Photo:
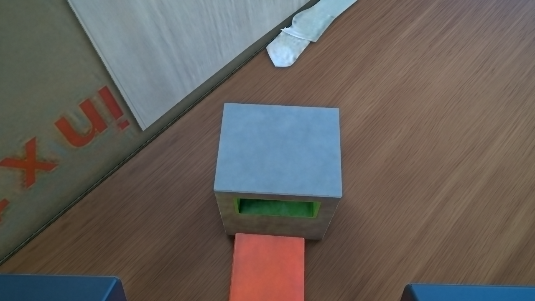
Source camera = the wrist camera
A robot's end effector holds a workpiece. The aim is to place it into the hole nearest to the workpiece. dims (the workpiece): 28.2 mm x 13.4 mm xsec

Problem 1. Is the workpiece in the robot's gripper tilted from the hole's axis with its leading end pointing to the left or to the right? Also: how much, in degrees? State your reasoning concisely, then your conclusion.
Leading end at (268, 239)
20 mm back along its center line: (266, 289)
If it were straight, that would be at (266, 289)
The difference has a component of 0.1 px to the right
At about 2.53 px/mm, that's 0.1 / 2.53 = 0.0 mm
Its back end leans asin(0.0 / 20) = 0° that way
Final answer: 0°
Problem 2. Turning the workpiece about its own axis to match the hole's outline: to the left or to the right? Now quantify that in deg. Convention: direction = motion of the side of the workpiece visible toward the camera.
Left, 4°
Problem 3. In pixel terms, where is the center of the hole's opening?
(276, 208)
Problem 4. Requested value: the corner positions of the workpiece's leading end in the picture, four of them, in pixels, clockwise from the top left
(235, 232), (304, 237), (299, 246), (235, 242)
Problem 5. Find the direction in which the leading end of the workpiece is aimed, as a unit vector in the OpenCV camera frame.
[0.05, -0.87, 0.49]
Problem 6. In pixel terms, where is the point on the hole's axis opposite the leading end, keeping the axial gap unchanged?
(275, 238)
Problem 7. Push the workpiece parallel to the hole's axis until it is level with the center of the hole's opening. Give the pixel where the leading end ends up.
(270, 210)
